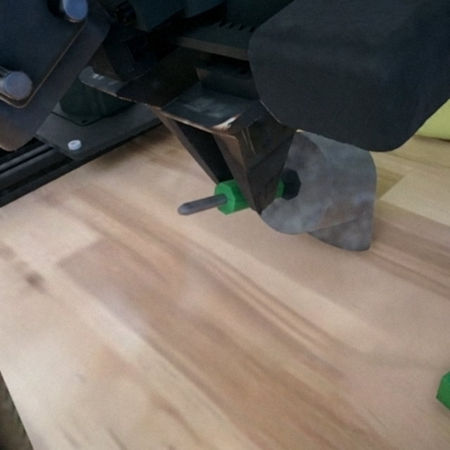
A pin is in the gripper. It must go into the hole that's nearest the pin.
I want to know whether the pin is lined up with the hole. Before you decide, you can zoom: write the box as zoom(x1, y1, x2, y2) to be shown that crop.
zoom(180, 100, 340, 260)
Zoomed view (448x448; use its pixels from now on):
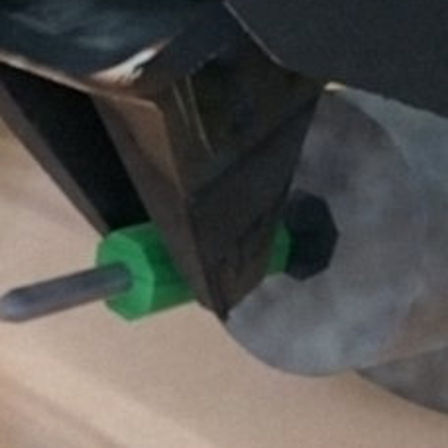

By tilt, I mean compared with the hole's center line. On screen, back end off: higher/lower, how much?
Lower, 6°

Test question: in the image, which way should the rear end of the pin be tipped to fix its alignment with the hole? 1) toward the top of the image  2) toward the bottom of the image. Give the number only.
1

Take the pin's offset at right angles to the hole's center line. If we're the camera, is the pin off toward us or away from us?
away from us

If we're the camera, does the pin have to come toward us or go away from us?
toward us

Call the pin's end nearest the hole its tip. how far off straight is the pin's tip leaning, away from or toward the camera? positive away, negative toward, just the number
-6°

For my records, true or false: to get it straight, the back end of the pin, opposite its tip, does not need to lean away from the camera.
True
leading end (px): (259, 239)
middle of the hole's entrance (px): (299, 234)
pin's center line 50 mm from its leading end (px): (20, 305)
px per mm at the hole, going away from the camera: 4.9
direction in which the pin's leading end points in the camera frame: [0.73, -0.24, 0.64]
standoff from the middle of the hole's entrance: 6 mm
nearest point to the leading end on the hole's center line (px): (277, 237)
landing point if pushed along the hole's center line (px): (281, 236)
